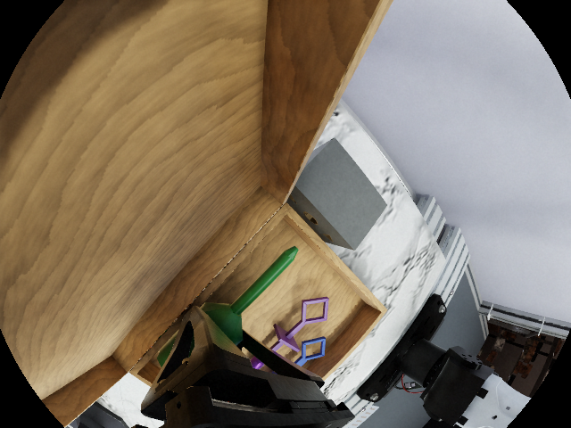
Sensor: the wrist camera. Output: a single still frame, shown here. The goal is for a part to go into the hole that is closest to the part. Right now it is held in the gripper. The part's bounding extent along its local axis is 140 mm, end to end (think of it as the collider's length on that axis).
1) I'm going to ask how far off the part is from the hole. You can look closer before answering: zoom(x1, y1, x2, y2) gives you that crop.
zoom(260, 190, 360, 290)
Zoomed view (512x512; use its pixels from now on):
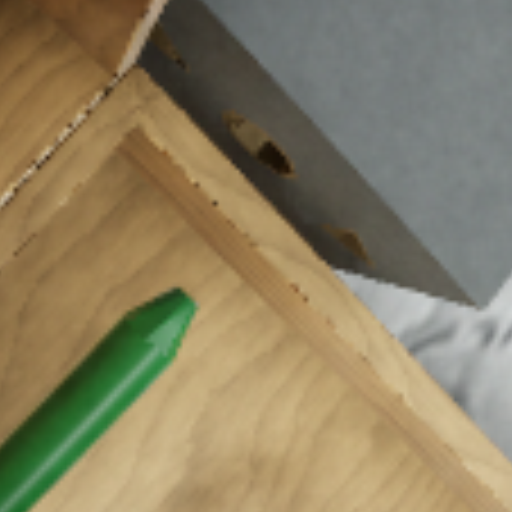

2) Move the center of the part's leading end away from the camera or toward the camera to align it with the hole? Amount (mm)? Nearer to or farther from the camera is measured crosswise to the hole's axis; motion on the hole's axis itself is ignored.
Can't tell exactly from this view: probably between 2.0 mm toward and 9.0 mm away. I'd look again from closer, or from another side.

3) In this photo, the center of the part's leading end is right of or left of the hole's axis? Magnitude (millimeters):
6.1 mm right

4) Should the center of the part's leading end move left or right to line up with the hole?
left

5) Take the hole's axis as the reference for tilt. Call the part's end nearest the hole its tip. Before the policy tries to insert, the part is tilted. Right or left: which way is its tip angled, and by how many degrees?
Right, 2 degrees

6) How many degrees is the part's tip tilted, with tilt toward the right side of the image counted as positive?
2°
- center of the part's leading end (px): (188, 295)
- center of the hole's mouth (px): (259, 145)
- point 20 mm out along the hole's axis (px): (164, 253)

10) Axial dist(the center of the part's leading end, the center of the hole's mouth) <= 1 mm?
no
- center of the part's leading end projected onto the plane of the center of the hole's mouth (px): (295, 170)
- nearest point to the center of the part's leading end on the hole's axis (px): (152, 266)
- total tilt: 5 degrees
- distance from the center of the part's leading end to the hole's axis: 6.7 mm
